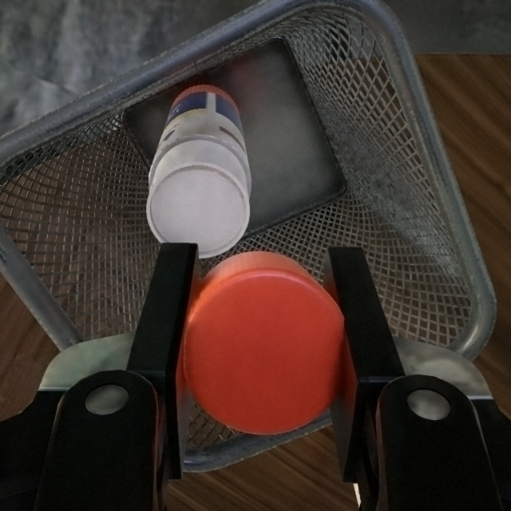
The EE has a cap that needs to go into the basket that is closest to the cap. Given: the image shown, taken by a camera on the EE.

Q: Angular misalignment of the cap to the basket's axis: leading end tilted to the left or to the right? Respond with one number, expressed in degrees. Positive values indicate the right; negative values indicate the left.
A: -2
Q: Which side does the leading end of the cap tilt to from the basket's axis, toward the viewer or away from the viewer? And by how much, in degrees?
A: away, 20 deg
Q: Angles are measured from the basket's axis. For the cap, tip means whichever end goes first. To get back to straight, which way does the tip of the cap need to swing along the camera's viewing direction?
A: Toward the camera
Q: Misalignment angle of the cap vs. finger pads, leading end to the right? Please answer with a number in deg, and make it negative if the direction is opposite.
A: -2
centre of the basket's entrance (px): [251, 271]
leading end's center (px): [258, 319]
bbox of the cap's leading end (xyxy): [190, 251, 325, 385]
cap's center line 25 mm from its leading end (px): [266, 353]
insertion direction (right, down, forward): [-0.04, -0.43, 0.90]
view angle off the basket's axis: 27 deg
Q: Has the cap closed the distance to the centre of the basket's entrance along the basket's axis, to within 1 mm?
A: no
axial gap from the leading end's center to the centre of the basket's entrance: 20.2 mm
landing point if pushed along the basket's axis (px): [254, 271]
